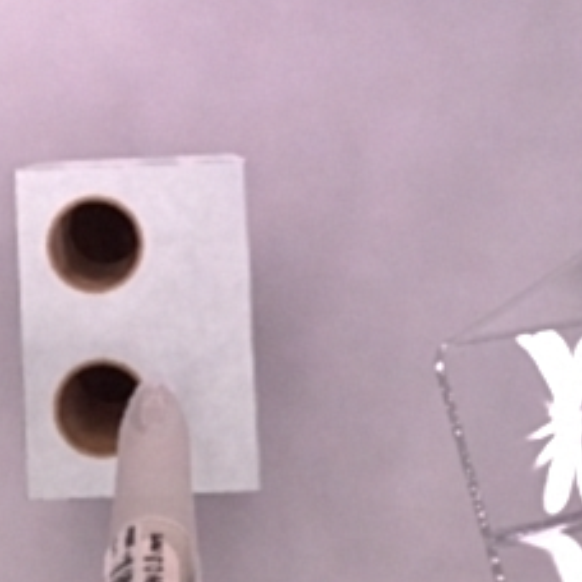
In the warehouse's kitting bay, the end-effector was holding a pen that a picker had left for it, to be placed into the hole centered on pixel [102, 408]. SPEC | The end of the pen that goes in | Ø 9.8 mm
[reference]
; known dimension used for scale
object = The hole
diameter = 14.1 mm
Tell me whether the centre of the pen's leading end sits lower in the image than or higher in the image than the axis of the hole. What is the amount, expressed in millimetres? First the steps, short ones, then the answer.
Leading end at (155, 381), hole at (102, 408)
Gap along the axis ≈ 6.8 mm
Pushed straight in, it lands at (155, 373)
Its miss has a component of 34.8 px toward the top of the picture
Scale that way ≈ 6.38 px/mm
Offset = 34.8 / 6.38 = 5.5 mm
=> higher, 5.5 mm
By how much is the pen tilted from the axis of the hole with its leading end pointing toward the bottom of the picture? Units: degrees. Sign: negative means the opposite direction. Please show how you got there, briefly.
Leading end at (155, 381)
50 mm back along its center line: (153, 534)
If it were straight, that would be at (150, 461)
The difference has a component of 74.9 px toward the bottom of the picture
At about 8.66 px/mm, that's 74.9 / 8.66 = 8.6 mm
Its rear end leans asin(8.6 / 50) = 10° that way, so its leading end points toward the top of the picture
=> -10
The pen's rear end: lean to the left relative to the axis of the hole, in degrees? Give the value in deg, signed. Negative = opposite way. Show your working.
Leading end at (155, 381)
50 mm back along its center line: (153, 534)
If it were straight, that would be at (150, 461)
The difference has a component of 2.8 px to the right
At about 8.49 px/mm, that's 2.8 / 8.49 = 0.3 mm
Its rear end leans asin(0.3 / 50) = 0° that way
=> 0
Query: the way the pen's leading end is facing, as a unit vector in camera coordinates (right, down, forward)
[0.01, -0.11, 0.99]
